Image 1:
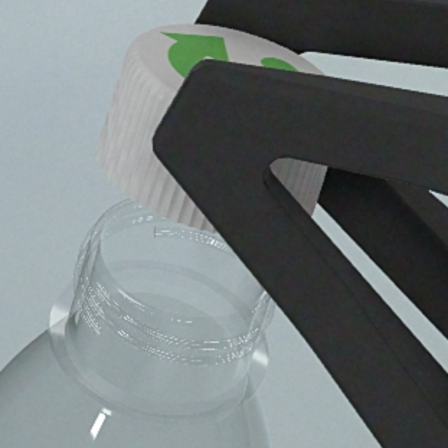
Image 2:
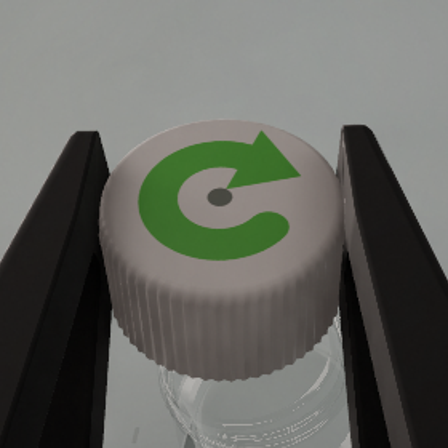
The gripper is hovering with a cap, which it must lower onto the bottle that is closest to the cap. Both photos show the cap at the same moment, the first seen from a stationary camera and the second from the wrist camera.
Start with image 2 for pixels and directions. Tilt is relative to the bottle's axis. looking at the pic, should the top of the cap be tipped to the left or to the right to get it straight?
left
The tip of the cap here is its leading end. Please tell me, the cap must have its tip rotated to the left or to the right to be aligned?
To the right.
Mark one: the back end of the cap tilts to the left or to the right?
right
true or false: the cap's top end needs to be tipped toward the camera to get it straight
false
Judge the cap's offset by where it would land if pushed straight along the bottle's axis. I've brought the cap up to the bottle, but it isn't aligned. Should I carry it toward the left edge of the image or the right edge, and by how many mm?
The left edge, 0.7 mm
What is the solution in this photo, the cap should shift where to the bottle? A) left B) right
A
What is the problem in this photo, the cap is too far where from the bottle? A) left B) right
B
